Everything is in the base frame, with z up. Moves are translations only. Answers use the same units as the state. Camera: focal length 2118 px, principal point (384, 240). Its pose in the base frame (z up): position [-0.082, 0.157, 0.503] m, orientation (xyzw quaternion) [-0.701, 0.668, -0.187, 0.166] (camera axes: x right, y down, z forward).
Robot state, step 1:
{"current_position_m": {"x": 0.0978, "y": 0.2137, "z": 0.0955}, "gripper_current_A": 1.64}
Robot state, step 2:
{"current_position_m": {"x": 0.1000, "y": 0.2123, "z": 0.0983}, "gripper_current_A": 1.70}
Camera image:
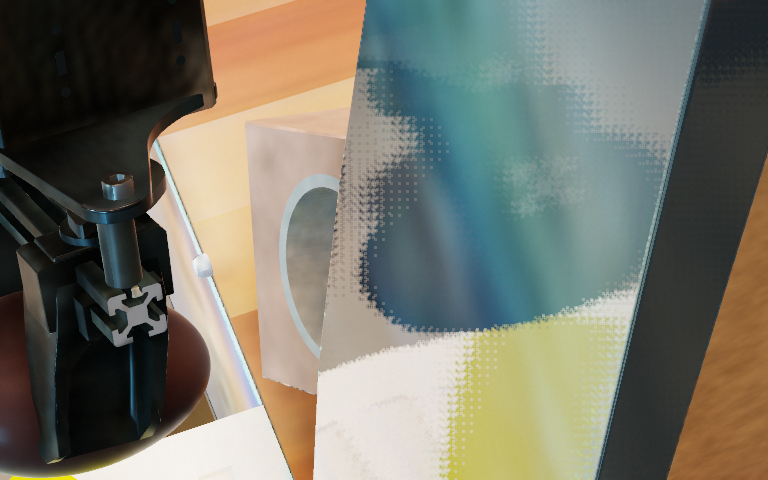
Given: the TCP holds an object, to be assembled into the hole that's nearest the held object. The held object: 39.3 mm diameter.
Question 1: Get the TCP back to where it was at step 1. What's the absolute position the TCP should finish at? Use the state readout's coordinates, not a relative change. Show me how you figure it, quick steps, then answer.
Now at {"x": 0.1000, "y": 0.2123, "z": 0.0983}
Move by {"x": -0.0022, "y": 0.0014, "z": -0.0028}
x: 0.1000 - 0.0022 = 0.0978
y: 0.2123 + 0.0014 = 0.2137
z: 0.0983 - 0.0028 = 0.0955
Answer: {"x": 0.0978, "y": 0.2137, "z": 0.0955}
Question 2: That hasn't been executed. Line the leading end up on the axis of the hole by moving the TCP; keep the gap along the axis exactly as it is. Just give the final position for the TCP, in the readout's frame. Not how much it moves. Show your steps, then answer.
Now at {"x": 0.1000, "y": 0.2123, "z": 0.0983}
Move by {"x": 0.0151, "y": 0.0098, "z": -0.0049}
x: 0.1000 + 0.0151 = 0.1151
y: 0.2123 + 0.0098 = 0.2221
z: 0.0983 - 0.0049 = 0.0934
Answer: {"x": 0.1151, "y": 0.2221, "z": 0.0934}
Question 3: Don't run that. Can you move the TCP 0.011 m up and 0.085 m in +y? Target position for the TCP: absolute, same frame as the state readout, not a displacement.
{"x": 0.1000, "y": 0.2973, "z": 0.1093}
